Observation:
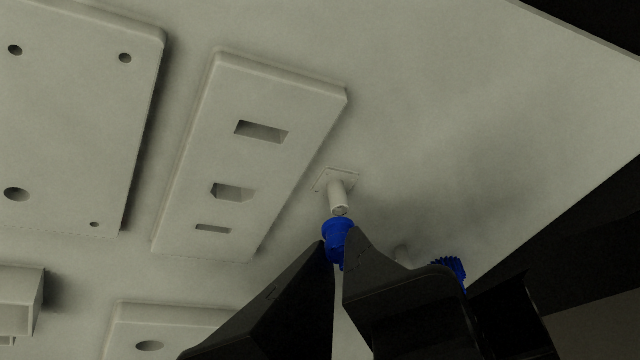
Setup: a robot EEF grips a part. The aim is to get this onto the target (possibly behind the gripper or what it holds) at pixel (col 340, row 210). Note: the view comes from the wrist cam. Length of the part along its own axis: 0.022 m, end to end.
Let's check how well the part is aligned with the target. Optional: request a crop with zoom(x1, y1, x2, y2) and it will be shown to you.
zoom(290, 180, 400, 290)
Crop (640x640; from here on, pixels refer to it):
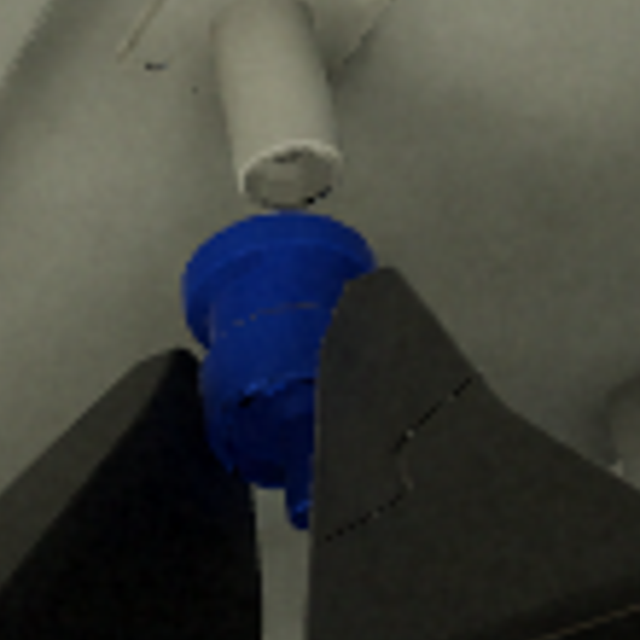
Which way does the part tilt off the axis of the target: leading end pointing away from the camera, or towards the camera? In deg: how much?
7 degrees away
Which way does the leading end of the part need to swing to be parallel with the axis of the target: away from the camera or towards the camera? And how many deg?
7 degrees towards
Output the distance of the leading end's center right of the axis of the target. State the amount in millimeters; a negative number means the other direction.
-2
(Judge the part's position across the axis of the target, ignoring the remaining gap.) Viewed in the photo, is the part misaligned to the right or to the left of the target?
Left
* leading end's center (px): (278, 274)
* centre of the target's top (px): (292, 179)
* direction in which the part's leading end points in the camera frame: [-0.08, -0.68, 0.73]
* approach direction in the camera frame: [-0.13, -0.75, 0.65]
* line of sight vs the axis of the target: 54 degrees
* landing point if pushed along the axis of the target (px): (261, 187)
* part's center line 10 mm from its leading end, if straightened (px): (300, 389)
